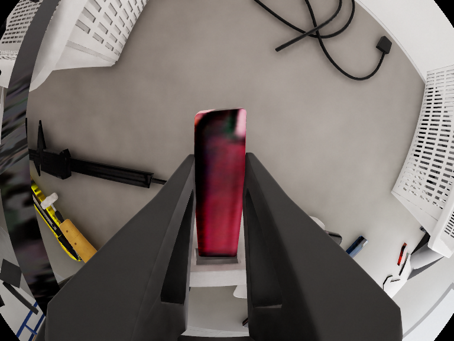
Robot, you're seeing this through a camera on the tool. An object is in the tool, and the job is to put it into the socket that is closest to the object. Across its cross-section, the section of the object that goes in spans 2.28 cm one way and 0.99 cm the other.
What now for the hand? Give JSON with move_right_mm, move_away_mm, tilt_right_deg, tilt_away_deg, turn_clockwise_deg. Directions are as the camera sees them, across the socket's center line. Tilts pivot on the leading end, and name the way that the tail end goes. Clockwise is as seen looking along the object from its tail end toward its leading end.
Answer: {"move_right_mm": -0.5, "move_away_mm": -0.2, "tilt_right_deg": -1, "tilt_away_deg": 6, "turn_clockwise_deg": -3}

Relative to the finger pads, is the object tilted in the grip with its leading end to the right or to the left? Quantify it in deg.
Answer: 1 degree right

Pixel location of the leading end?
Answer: [217, 251]

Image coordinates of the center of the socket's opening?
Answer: [216, 255]

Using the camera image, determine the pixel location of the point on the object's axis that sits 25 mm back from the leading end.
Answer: [217, 220]

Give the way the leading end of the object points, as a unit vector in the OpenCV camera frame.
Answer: [-0.03, 0.92, 0.40]

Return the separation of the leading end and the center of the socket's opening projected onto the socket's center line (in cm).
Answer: 0.3

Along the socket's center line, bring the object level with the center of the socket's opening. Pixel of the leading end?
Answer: [217, 255]

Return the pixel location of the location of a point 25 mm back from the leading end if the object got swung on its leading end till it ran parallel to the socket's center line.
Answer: [216, 218]

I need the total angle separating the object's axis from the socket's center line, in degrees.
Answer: 6
